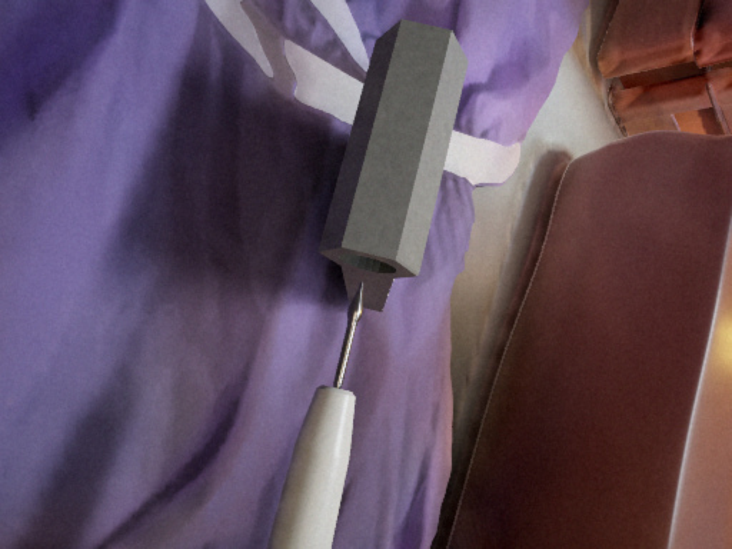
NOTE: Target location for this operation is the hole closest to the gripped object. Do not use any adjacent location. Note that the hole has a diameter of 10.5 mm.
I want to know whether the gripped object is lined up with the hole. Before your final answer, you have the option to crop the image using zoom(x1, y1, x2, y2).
zoom(210, 200, 470, 460)
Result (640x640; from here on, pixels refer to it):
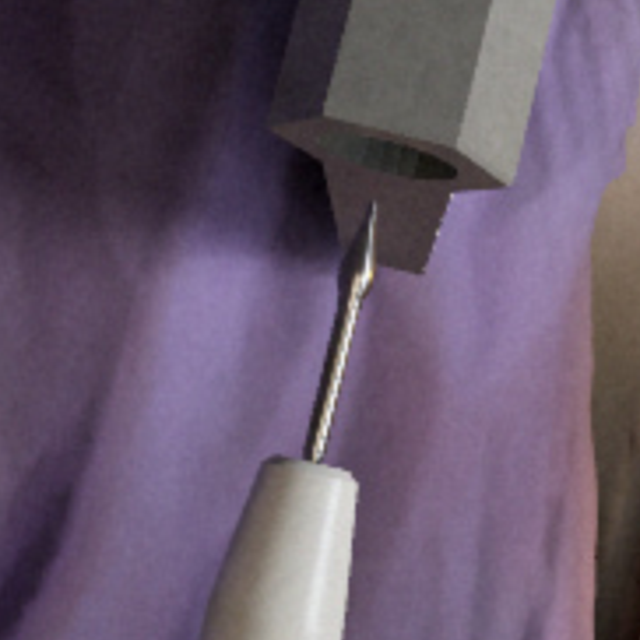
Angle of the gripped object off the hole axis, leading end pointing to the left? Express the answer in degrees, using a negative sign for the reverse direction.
+1
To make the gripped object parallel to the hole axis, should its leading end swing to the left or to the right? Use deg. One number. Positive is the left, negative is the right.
-1
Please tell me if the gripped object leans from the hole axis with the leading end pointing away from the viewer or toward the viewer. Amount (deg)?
Away, 1°
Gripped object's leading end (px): (373, 200)
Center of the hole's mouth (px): (387, 157)
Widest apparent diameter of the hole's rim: 145 px
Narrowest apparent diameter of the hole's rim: 32 px
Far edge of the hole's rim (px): (384, 172)
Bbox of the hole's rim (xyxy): [317, 133, 458, 180]
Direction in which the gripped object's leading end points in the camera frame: [0.22, -0.95, 0.22]
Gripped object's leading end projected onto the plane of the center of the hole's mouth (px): (383, 161)
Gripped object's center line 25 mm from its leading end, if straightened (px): (287, 541)
